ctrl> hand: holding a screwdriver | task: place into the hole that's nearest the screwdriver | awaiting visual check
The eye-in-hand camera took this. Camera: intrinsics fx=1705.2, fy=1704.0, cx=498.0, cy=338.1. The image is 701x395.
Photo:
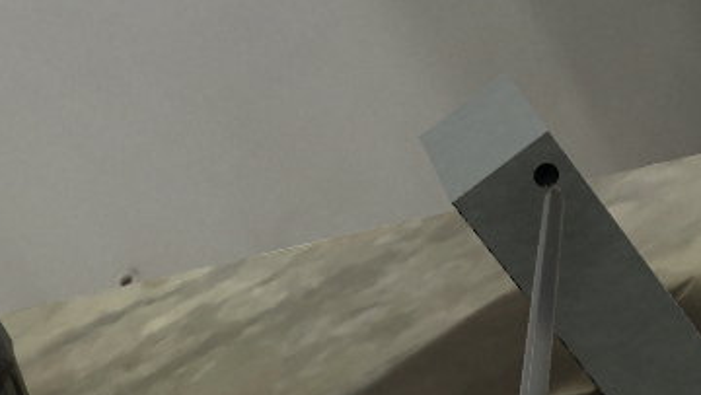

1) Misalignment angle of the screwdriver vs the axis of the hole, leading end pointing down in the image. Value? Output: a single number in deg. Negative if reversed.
1
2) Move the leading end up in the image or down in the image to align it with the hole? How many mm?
0 mm
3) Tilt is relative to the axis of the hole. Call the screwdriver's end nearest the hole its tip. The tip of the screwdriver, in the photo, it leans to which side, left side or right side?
right
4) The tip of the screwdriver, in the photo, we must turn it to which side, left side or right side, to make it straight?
left
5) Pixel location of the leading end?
(555, 189)
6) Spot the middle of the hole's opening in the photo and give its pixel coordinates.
(546, 175)
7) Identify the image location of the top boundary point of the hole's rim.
(546, 162)
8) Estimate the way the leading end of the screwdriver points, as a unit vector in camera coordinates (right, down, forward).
[0.06, -0.38, 0.92]
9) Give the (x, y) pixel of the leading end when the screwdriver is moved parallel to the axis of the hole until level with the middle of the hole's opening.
(546, 175)
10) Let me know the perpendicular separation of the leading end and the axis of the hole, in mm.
0 mm
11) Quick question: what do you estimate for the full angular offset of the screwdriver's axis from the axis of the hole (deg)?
14°
